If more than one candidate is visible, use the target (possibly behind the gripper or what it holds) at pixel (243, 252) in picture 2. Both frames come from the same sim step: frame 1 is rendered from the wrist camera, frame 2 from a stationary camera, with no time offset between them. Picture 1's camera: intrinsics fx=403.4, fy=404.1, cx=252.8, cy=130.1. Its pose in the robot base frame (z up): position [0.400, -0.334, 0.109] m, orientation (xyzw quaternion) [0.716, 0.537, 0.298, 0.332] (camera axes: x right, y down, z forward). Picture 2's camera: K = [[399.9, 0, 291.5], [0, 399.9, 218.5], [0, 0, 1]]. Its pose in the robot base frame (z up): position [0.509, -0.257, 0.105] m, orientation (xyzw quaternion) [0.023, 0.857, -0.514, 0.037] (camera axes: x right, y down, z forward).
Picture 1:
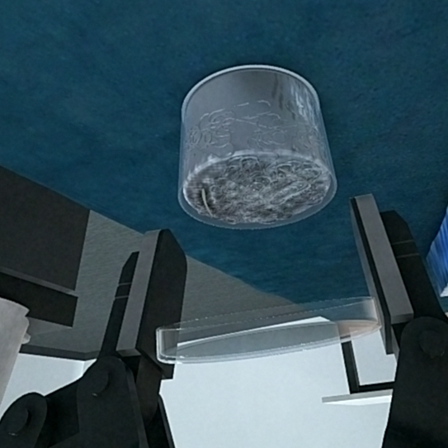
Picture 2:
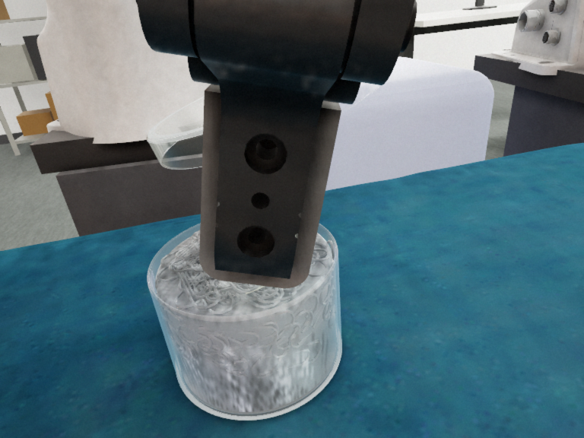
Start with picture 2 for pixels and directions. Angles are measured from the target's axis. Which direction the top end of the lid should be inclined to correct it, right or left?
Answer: It should be inclined to the right.
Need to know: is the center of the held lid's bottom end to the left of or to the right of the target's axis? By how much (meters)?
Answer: Right, 0.0127 m
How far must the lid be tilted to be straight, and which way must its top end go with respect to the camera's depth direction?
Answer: 2 degrees, top end toward the camera
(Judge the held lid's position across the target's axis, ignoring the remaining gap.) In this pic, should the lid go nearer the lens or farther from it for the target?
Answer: Farther
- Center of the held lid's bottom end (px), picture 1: (266, 311)
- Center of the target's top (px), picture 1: (258, 197)
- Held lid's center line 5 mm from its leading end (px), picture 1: (269, 331)
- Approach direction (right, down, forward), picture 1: [-0.07, -0.80, 0.60]
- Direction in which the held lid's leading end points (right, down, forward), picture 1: [-0.13, -0.92, 0.37]
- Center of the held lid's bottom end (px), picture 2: (270, 112)
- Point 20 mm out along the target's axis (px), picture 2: (233, 192)
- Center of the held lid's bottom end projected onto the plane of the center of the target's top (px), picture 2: (285, 252)
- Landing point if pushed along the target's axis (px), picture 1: (255, 179)
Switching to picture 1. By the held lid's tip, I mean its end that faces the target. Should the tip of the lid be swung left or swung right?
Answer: It should be swung right.
